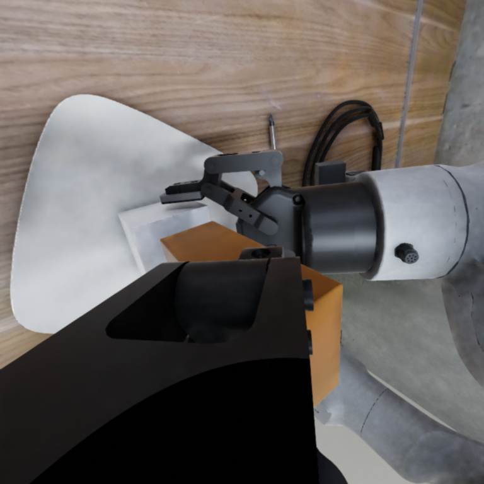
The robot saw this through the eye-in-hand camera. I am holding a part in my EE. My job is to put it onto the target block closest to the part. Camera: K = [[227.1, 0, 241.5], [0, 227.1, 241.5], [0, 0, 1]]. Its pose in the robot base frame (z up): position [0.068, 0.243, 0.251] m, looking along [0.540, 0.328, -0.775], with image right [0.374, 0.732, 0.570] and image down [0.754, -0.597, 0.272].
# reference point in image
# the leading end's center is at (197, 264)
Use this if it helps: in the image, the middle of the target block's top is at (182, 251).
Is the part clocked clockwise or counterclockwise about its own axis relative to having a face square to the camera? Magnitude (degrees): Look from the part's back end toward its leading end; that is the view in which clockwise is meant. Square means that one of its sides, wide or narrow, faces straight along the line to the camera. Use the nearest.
26.1° clockwise
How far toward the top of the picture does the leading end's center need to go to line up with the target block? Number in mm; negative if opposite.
-4.7
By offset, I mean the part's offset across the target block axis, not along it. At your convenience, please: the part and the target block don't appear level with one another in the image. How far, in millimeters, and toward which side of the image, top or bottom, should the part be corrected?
Toward the bottom, 4.7 mm
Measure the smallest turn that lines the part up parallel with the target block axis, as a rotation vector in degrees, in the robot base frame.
[-2, 1, 0]
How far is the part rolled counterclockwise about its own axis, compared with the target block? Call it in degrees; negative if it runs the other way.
+1.3
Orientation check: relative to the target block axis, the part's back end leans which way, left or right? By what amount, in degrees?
2.3° left
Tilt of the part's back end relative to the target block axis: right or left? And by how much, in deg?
2.3° left
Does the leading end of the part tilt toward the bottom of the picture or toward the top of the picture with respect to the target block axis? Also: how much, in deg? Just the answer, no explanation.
0.5° up
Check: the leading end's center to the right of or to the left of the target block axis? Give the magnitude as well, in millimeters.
4.4 mm left
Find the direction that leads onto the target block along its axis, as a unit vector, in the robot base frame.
[0.00, 0.00, -1.00]
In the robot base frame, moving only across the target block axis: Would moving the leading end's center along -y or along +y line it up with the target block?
+y
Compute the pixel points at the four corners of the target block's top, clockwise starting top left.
(129, 228), (208, 204), (221, 268), (155, 298)
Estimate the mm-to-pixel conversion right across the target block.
1.1
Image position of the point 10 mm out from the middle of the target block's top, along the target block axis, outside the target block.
(186, 254)
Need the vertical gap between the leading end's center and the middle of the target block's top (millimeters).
41.6
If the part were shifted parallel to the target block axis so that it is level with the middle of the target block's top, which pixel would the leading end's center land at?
(176, 247)
